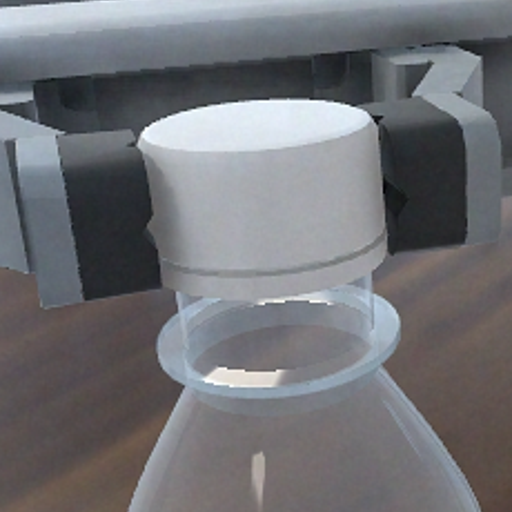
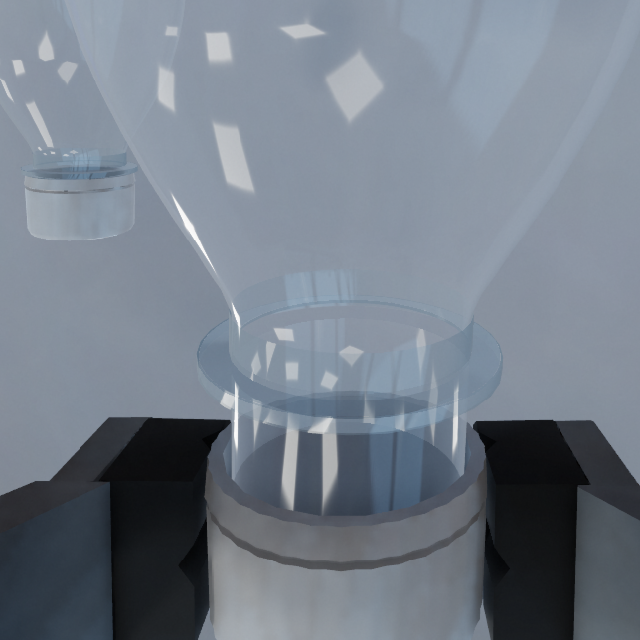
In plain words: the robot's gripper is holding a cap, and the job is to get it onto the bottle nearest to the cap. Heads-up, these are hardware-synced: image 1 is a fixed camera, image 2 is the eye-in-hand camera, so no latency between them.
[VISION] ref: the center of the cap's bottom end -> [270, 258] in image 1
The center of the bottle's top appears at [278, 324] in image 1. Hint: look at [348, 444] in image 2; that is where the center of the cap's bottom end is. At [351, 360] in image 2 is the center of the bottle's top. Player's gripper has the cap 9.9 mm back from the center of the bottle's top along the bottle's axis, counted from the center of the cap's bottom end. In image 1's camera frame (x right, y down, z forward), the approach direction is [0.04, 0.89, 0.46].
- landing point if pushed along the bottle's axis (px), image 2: [350, 361]
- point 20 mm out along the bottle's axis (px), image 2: [347, 526]

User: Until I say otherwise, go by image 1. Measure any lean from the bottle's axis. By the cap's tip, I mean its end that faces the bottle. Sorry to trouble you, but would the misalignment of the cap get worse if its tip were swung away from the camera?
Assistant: No
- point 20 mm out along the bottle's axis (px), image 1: [264, 186]

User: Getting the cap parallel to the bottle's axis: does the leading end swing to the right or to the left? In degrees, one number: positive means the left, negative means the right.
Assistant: 0
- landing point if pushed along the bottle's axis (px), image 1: [277, 324]
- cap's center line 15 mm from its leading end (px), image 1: [259, 147]
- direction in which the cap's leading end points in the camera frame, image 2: [0.01, -1.00, -0.05]

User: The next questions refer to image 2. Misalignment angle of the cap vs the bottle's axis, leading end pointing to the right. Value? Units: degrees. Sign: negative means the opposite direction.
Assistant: -1

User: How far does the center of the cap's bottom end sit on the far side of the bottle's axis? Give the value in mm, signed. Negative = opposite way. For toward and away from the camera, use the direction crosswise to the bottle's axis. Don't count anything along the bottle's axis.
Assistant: -0.1
